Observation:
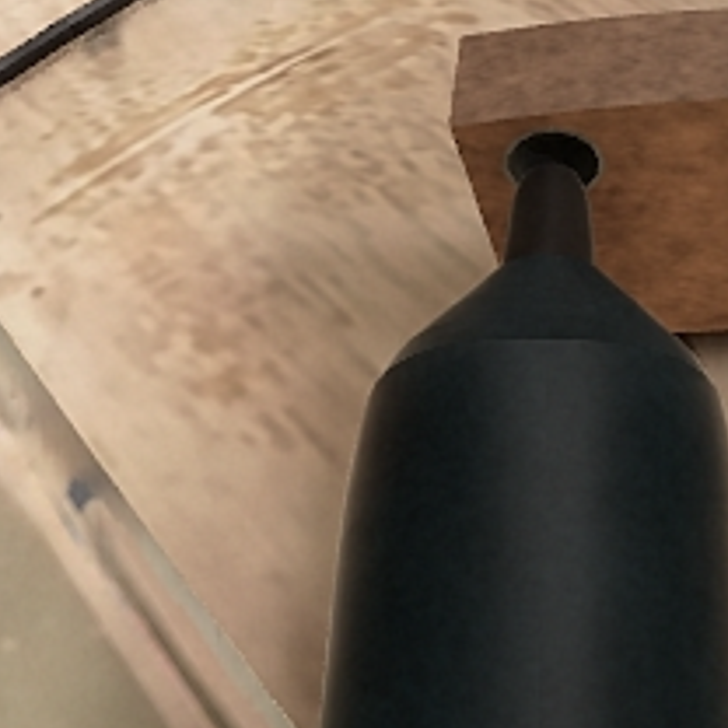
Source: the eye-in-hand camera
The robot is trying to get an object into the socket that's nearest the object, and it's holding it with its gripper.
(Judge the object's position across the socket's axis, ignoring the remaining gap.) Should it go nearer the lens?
Yes

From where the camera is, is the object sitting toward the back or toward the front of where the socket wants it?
back

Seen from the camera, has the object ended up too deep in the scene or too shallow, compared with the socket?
Too deep

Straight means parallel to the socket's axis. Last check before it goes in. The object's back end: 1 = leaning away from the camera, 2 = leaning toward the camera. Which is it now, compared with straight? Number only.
2
